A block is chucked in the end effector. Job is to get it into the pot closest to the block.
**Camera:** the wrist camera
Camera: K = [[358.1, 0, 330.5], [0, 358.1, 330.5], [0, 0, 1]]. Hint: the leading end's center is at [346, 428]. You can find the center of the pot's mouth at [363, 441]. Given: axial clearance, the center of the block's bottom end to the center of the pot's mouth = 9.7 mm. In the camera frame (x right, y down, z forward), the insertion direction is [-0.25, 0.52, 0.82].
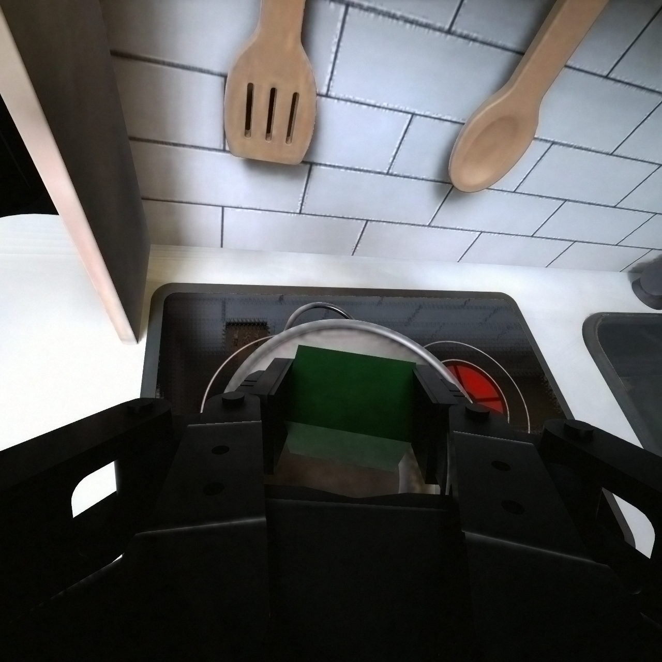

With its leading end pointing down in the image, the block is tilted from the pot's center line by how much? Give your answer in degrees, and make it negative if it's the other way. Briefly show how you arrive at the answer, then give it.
Leading end at [346, 428]
30 mm back along its center line: [349, 397]
If it were straight, that would be at [373, 400]
The difference has a component of 2.4 px up in the image
At about 2.95 px/mm, that's 2.4 / 2.95 = 0.8 mm
Its tail end leans asin(0.8 / 30) = 2° that way, so its leading end points down in the image
Answer: 2
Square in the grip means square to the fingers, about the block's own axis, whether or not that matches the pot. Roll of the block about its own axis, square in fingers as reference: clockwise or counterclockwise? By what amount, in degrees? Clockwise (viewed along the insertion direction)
Clockwise, 7 degrees
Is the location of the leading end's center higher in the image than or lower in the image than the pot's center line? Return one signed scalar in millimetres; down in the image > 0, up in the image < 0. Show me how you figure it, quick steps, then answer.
Leading end at [346, 428], pot at [363, 441]
Gap along the axis ≈ 9.7 mm
Pushed straight in, it lands at [339, 435]
Its miss has a component of 5.1 px up in the image
Scale that way ≈ 2.43 px/mm
Offset = 5.1 / 2.43 = 2.1 mm
Answer: -2.1
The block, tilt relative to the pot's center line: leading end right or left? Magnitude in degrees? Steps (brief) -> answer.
Leading end at [346, 428]
30 mm back along its center line: [349, 397]
If it were straight, that would be at [373, 400]
The difference has a component of 22.3 px left
At about 2.97 px/mm, that's 22.3 / 2.97 = 7.5 mm
Its tail end leans asin(7.5 / 30) = 14° that way, so its leading end points right
Answer: Right, 14 degrees
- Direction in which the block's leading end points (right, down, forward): [0.00, 0.56, 0.83]
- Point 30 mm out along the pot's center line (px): [391, 419]
